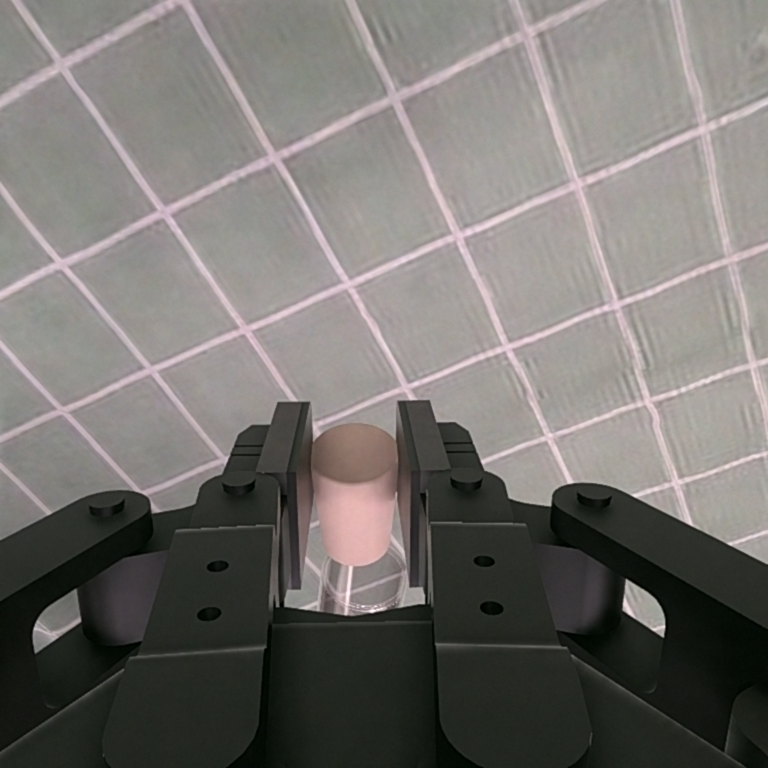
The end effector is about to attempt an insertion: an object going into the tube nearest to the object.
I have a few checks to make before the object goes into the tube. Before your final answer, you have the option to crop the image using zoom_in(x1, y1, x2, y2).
zoom_in(250, 470, 470, 690)
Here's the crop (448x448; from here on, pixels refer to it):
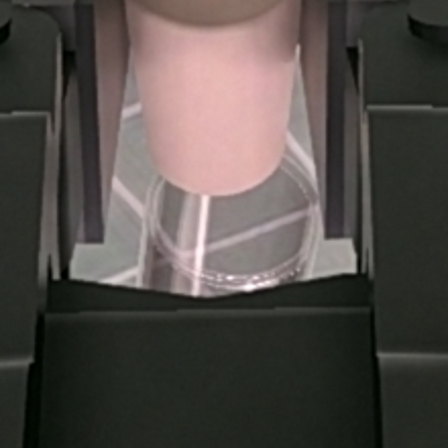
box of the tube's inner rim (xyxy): [156, 146, 312, 272]

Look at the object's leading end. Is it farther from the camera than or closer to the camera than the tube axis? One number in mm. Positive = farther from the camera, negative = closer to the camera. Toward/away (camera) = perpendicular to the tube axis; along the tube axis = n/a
7.5

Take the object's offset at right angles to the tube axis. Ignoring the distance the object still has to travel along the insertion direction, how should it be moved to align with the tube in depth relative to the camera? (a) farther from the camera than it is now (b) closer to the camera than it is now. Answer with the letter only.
b
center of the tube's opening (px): [234, 206]
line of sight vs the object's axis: 40.1°
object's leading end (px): [216, 143]

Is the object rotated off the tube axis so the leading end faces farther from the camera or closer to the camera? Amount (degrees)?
farther, 1.7°

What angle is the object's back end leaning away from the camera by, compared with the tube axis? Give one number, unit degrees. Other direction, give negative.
-1.7

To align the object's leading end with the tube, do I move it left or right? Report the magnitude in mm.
right, 3.1 mm

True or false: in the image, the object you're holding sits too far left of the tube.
True
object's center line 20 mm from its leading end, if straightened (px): [236, 16]
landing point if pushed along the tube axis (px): [215, 150]

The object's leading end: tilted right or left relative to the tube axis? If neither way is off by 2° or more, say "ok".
right

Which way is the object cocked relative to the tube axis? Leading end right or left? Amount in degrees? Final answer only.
right, 6.5°
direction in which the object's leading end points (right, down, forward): [-0.01, 0.78, 0.62]
